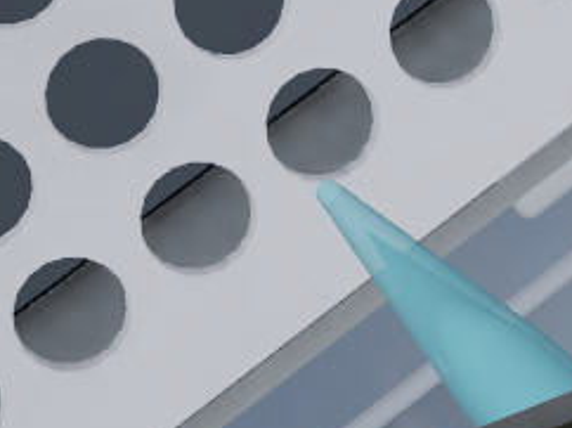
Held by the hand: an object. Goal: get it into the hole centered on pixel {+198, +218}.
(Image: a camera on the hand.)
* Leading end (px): [327, 190]
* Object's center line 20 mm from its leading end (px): [438, 303]
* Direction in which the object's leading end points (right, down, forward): [-0.40, -0.28, 0.87]
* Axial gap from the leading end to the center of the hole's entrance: 11 mm
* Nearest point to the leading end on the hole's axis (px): [224, 254]
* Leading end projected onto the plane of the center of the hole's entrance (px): [296, 159]

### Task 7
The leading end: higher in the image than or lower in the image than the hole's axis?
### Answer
Higher

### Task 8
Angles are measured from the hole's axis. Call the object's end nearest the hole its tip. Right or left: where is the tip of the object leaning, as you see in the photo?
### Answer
left

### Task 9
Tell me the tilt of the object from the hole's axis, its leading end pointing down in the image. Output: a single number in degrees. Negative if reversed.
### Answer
-8
